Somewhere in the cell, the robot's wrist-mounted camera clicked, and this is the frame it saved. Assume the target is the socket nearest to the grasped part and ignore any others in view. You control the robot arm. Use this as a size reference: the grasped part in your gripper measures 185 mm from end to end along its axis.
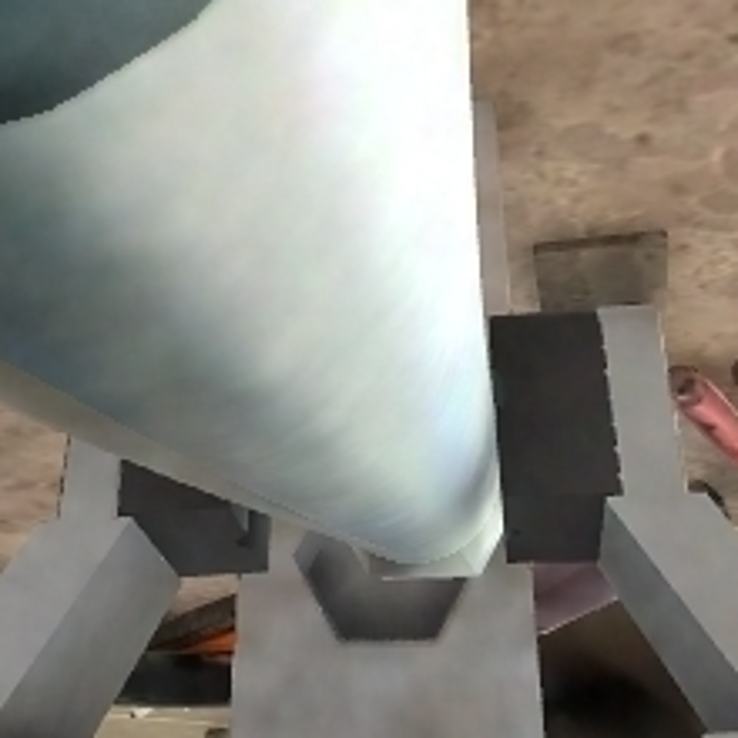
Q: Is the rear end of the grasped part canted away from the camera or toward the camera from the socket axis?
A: toward
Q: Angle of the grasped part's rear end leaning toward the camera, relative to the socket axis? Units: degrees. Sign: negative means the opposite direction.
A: 13
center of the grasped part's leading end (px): [430, 492]
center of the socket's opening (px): [385, 553]
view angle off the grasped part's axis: 6 degrees
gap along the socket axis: 27 mm
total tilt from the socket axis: 13 degrees
